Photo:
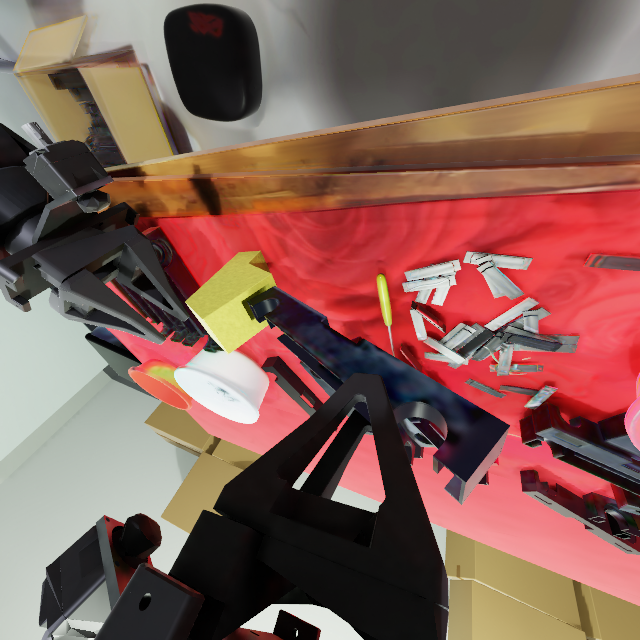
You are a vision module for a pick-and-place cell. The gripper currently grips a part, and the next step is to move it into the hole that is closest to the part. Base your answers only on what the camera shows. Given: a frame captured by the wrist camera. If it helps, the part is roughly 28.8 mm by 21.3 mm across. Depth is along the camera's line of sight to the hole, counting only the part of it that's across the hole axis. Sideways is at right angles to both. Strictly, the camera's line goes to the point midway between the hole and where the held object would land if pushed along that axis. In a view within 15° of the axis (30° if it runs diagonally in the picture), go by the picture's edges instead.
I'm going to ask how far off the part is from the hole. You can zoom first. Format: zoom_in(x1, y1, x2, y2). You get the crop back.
zoom_in(230, 240, 360, 370)
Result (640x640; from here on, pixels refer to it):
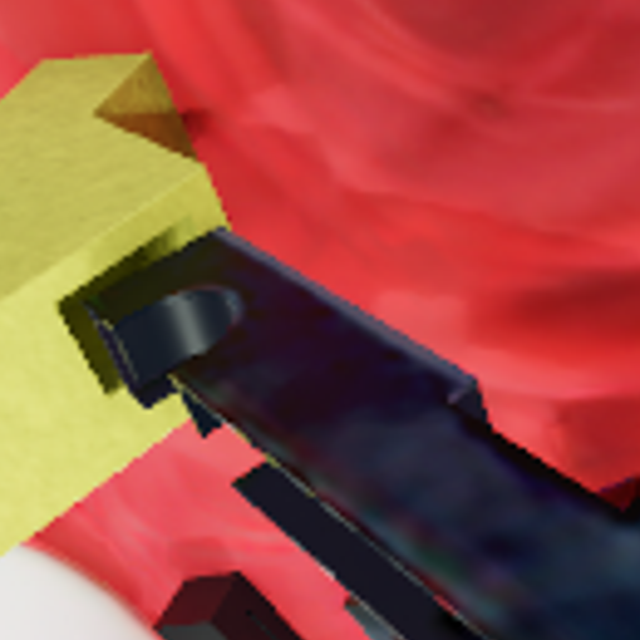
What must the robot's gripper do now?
Tilt the part's tail end 3° up in the image and 4° away from the camera, pivoting on its leading end. Turn it 2° counterclockwise, as seen from its tail end. Shift the part 1.9 mm down in the image and 3.4 mm toward the camera. Then push it straight in.
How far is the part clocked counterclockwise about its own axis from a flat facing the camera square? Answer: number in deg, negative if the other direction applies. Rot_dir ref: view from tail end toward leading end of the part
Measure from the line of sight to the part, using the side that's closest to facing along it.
-25
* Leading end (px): (174, 310)
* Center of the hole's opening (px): (148, 306)
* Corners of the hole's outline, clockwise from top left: (53, 304), (189, 213), (233, 308), (107, 398)
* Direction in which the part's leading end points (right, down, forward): [-0.58, -0.37, 0.72]
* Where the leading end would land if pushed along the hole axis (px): (167, 305)
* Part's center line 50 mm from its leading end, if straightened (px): (335, 408)
